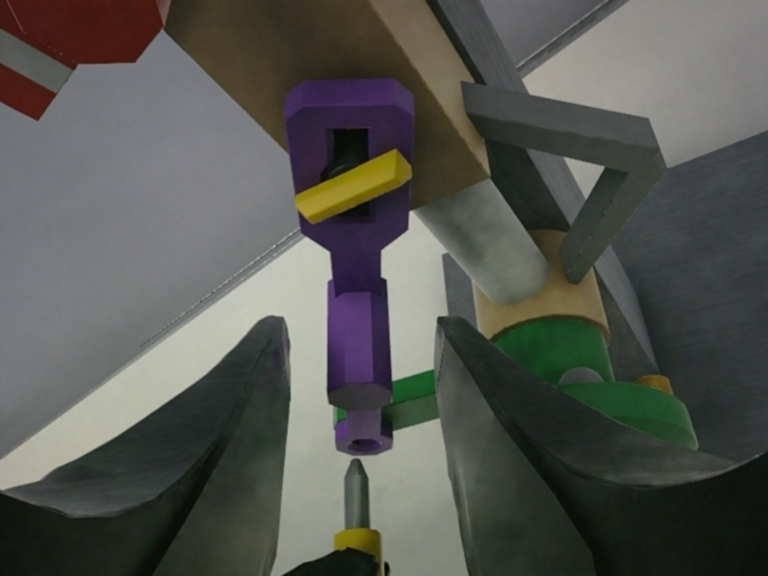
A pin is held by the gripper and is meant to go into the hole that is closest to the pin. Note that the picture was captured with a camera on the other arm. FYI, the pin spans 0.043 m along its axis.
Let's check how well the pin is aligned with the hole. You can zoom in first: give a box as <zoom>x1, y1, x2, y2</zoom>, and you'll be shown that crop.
<zoom>280, 390, 450, 560</zoom>
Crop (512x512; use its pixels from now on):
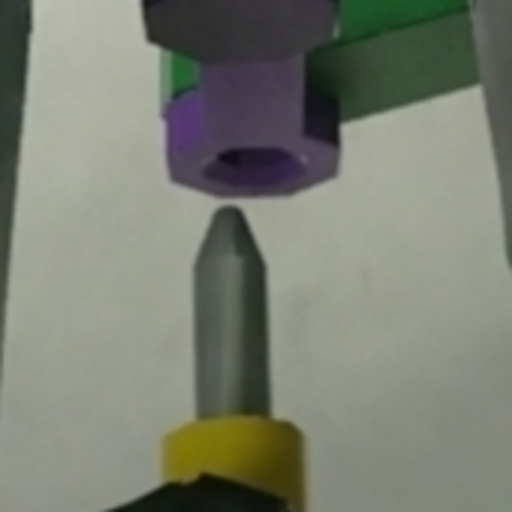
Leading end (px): (228, 208)
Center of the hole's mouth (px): (254, 166)
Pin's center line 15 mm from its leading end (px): (232, 359)
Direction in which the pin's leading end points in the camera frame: [-0.05, -0.83, 0.55]
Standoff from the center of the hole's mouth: 5.4 mm
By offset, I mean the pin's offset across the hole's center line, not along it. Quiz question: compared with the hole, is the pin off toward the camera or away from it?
Toward it
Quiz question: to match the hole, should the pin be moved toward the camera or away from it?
Away from it
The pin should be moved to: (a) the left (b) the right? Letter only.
b
